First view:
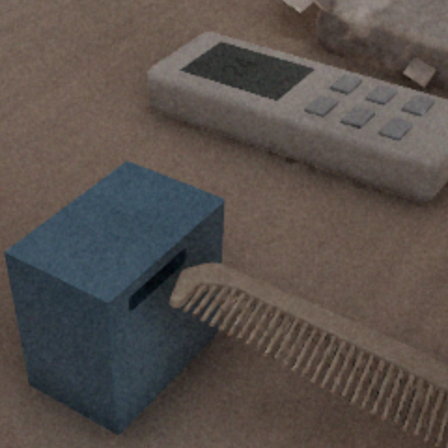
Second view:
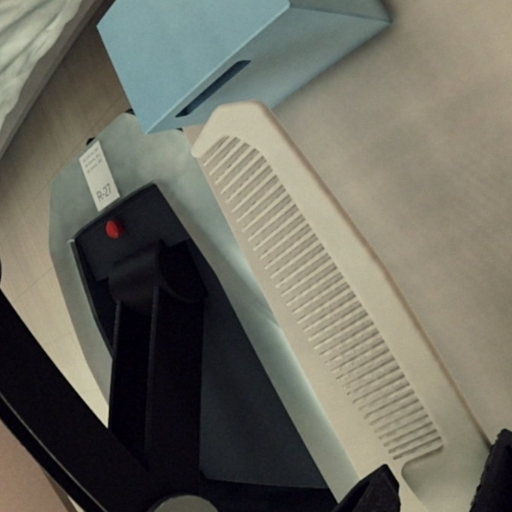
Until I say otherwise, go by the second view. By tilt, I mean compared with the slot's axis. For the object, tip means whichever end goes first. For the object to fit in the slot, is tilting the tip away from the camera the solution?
Yes

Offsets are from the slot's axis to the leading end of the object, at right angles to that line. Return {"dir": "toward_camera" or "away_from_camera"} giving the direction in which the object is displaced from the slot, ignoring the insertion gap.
{"dir": "toward_camera"}

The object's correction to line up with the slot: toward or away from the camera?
Away

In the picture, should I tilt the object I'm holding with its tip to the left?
No

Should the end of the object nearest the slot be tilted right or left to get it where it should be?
right

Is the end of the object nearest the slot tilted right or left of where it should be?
left
